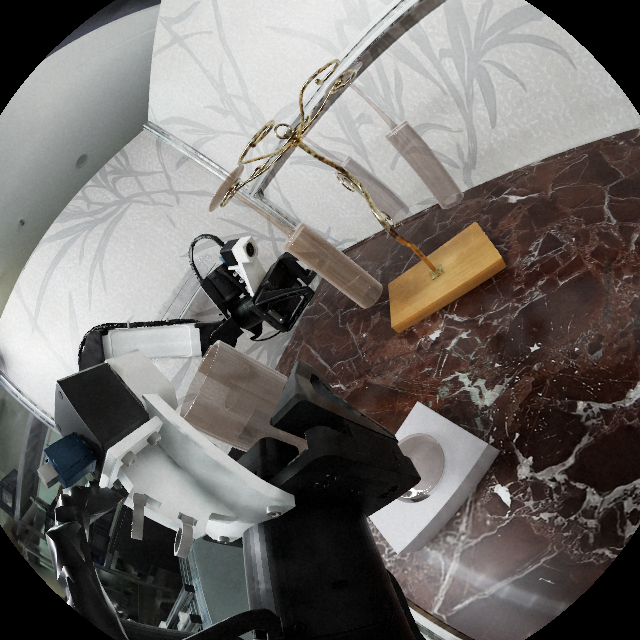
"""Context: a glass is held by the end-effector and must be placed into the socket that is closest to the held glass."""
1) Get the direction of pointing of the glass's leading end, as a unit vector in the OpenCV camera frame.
[0.76, 0.52, 0.40]
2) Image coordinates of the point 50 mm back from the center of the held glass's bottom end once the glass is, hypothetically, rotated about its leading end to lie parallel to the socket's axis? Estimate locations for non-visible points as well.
[382, 456]
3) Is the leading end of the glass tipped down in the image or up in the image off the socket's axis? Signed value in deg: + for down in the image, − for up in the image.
-0.6
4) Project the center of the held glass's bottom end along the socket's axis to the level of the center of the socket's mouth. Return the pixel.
[418, 467]
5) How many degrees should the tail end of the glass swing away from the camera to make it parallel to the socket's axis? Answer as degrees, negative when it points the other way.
0.9
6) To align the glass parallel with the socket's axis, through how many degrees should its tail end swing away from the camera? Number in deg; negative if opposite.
0.9
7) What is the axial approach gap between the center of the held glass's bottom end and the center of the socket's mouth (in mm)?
9.5 mm
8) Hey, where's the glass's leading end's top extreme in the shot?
[424, 433]
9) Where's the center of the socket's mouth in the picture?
[414, 469]
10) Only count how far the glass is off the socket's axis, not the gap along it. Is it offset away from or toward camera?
Toward
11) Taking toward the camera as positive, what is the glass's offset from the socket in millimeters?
4.9 mm
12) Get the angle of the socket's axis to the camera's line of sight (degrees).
34.1°
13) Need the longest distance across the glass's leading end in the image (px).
68 px
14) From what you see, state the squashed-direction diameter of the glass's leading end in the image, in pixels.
55 px
